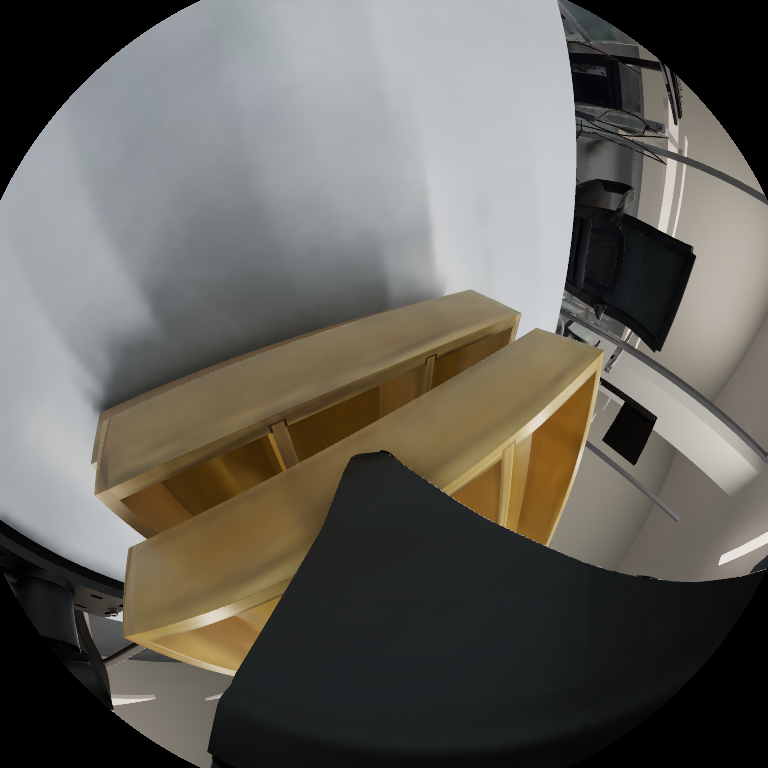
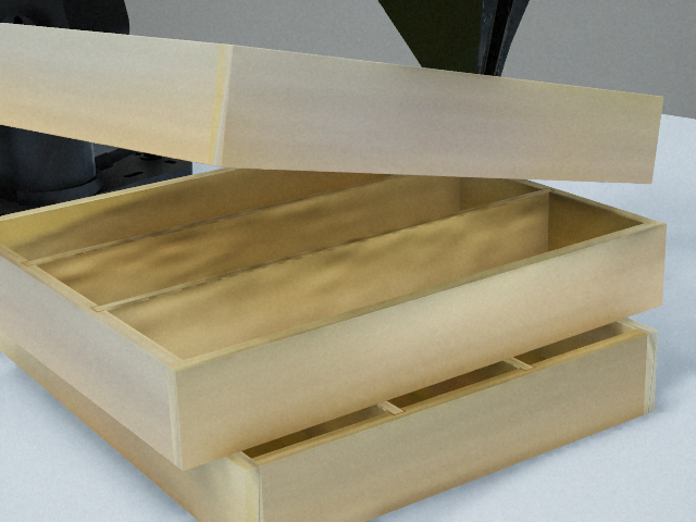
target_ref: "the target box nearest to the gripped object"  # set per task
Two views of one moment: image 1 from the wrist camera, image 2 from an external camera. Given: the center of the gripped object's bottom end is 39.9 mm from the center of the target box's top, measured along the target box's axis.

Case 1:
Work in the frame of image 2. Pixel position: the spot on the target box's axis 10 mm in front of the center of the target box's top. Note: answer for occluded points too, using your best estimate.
(303, 203)

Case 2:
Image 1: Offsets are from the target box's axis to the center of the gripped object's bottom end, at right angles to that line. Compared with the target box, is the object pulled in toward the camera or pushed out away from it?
Pushed out

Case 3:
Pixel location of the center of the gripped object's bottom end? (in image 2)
(290, 146)

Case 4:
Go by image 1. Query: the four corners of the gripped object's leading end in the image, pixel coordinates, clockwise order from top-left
(127, 547), (536, 327), (511, 547), (345, 657)

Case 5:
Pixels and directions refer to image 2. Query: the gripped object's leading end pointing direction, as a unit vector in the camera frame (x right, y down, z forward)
[-0.11, 0.99, 0.13]

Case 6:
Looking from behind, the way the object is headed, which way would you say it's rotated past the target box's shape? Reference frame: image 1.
Counterclockwise.

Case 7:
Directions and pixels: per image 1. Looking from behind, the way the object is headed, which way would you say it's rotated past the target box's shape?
Counterclockwise.

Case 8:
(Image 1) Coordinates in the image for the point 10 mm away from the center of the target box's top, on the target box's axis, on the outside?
(380, 535)

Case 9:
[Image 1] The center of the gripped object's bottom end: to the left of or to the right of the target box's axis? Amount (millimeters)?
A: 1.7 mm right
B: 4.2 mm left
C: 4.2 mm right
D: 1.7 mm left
C

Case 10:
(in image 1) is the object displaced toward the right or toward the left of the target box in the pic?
toward the right

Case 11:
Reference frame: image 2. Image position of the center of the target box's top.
(303, 224)

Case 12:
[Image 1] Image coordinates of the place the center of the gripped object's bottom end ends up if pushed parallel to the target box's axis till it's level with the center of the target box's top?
(379, 524)

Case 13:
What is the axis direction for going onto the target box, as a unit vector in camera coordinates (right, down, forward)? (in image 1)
[-0.57, -0.52, 0.63]

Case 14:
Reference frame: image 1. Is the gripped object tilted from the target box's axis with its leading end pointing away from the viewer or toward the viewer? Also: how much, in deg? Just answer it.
away, 14°

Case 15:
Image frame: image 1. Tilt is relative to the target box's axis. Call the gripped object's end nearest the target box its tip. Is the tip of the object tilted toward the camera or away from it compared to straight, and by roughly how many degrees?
Away from the camera, 14°

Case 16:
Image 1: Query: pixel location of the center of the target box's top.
(371, 524)

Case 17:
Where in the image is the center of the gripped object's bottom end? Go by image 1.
(414, 567)

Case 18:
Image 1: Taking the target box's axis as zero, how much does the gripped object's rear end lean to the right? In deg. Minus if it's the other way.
-2

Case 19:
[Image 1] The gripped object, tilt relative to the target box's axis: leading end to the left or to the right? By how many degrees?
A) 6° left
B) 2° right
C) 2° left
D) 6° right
B

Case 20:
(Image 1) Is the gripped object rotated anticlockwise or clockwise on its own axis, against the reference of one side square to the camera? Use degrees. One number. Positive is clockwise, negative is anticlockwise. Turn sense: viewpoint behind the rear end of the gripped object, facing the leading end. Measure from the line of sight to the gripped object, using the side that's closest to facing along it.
+5

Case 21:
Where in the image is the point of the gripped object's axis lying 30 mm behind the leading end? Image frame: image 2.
(297, 78)

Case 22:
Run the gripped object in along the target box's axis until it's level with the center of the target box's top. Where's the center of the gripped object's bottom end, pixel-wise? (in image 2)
(294, 232)

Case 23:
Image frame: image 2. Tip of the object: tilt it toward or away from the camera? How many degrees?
Away, 12°

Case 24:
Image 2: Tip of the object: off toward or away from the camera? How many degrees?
Toward, 12°
